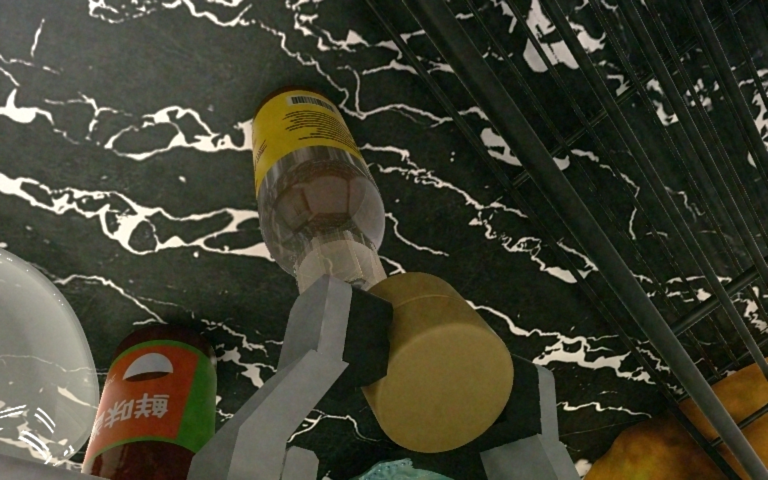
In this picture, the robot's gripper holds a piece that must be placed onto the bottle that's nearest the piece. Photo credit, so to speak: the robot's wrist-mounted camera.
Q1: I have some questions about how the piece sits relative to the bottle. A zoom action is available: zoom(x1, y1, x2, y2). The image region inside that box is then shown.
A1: zoom(250, 120, 590, 460)
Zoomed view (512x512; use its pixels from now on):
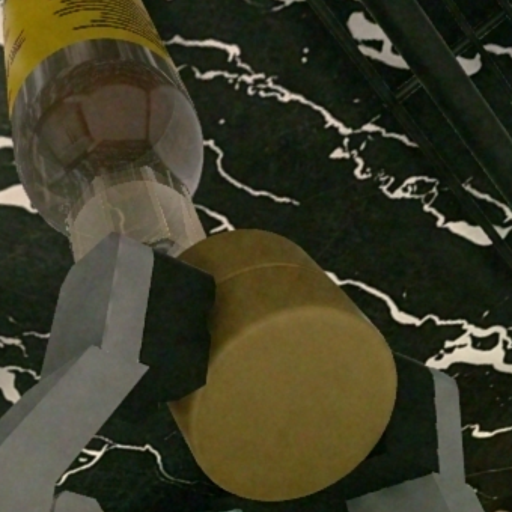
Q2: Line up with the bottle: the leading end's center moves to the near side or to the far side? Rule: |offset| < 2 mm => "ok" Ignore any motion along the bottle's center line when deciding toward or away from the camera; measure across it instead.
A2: ok
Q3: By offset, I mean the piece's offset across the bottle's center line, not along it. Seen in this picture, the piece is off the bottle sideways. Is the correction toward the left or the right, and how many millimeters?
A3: Toward the left, 11 mm
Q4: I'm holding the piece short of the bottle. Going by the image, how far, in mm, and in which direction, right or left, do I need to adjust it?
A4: 11 mm, left
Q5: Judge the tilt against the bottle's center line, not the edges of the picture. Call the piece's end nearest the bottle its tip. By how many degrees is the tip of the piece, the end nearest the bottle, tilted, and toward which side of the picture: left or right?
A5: 7° to the left
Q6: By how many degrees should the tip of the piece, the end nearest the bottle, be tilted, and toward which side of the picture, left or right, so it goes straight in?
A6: 7° to the right
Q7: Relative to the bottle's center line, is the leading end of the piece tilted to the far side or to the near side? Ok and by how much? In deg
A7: far side, 7°
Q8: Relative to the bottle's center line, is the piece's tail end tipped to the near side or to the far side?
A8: near side
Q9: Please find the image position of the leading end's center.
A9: (233, 316)
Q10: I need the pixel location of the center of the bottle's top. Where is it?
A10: (150, 291)
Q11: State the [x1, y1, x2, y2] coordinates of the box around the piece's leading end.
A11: [140, 227, 322, 400]
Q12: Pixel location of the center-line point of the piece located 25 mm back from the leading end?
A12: (294, 404)
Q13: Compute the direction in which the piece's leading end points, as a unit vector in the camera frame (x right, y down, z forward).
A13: [-0.28, -0.33, 0.90]
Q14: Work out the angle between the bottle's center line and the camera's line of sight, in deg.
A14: 36°
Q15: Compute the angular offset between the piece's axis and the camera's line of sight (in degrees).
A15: 33°
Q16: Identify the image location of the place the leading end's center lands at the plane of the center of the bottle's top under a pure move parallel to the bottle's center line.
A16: (214, 268)
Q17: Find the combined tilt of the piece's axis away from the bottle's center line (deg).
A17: 9°
